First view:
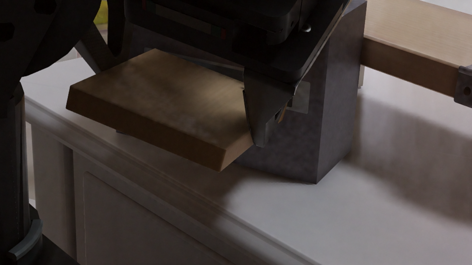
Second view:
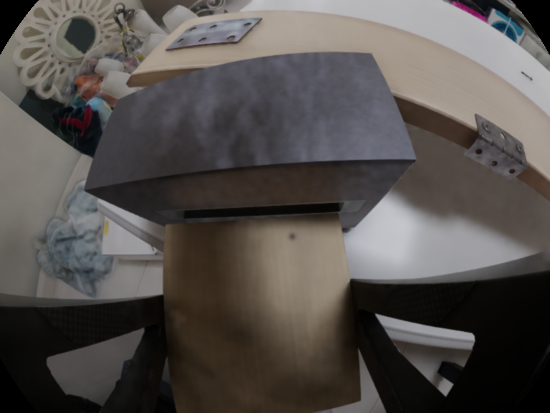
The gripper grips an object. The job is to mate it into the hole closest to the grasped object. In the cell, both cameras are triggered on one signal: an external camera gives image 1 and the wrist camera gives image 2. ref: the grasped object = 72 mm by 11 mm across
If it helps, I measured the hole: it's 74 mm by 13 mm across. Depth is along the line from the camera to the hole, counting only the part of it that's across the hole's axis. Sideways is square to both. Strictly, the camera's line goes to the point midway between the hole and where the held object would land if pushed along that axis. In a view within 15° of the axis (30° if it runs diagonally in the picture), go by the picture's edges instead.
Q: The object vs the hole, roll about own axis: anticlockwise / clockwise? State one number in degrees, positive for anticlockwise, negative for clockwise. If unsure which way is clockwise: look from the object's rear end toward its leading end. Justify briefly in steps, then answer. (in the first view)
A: Across its leading end, its midline runs from [152, 58] to [285, 109]
Matched to the hole, that would run from [150, 70] to [288, 96]
So it's rolled about 11° clockwise
=> -11
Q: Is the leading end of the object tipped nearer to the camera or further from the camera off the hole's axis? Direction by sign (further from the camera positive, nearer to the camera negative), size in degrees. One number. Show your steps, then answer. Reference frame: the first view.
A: Leading end at [217, 83]
50 mm back along its center line: [174, 109]
If it were straight, that would be at [163, 116]
The difference has a component of 11.8 px nearer to the camera
At about 1.84 px/mm, that's 11.8 / 1.84 = 6.4 mm
Its rear end leans asin(6.4 / 50) = 7° that way, so its leading end points further from the camera
=> 7
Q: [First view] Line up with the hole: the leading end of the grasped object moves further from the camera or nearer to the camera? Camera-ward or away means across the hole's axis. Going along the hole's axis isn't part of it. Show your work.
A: The first view: leading end at [217, 83], hole at [223, 79]
The second view: leading end at [251, 223], hole at [252, 211]
Let g be the gap along the axis, d the offset away from the first view's camera, and s the offset downward in the first view
s ≈ 0.2 mm
In the first view it looks 3.3 mm out along the axis: 0.54 g + 0.84 d = 3.3
In the second view it looks 4.7 mm out along the axis: 0.96 g + 0.23 d + 0.17 s = 4.7
Solving: g = 4.6 mm, d = 1.0 mm
=> nearer
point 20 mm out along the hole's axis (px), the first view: [203, 91]
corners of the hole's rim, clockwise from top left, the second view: [169, 211], [344, 202], [339, 211], [183, 218]
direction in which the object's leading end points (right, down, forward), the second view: [-0.09, -0.91, 0.40]
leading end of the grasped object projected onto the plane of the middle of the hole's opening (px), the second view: [251, 212]
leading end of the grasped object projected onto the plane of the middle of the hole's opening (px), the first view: [222, 80]
